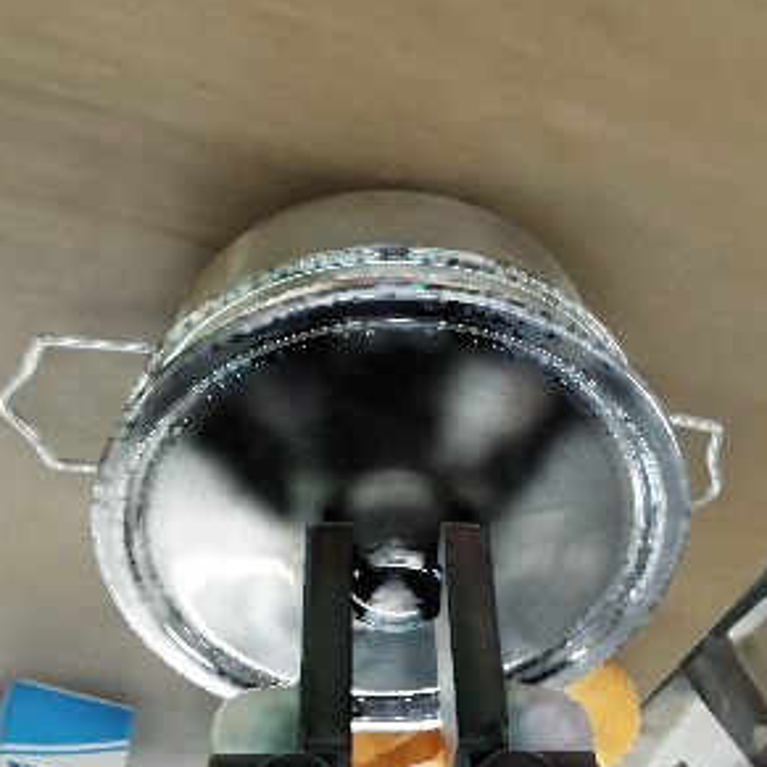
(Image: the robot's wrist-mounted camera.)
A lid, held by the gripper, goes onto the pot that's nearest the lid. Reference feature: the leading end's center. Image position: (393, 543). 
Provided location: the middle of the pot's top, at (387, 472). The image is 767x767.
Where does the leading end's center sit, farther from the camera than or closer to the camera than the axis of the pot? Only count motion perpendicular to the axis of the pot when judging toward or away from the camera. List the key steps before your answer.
Leading end at (393, 543), pot at (387, 472)
Gap along the axis ≈ 26.4 mm
Pushed straight on, it lands at (387, 434)
Its miss has a component of 38.2 px closer to the camera
Scale that way ≈ 3.71 px/mm
Offset = 38.2 / 3.71 = 10.3 mm
Final answer: Closer
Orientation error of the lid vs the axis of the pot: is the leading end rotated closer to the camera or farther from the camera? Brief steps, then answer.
If it were straight, the lid would be seen about 50° from end-on
It's seen about 43° from end-on
Its tail end leans 50 - 43 = 7° closer to the camera, so its leading end points farther from the camera
Final answer: Farther
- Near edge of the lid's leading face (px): (381, 315)
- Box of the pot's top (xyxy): [122, 249, 643, 619]
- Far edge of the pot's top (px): (394, 620)
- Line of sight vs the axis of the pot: 46°
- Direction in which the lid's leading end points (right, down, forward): [-0.04, -0.68, 0.73]
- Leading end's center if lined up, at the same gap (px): (392, 580)
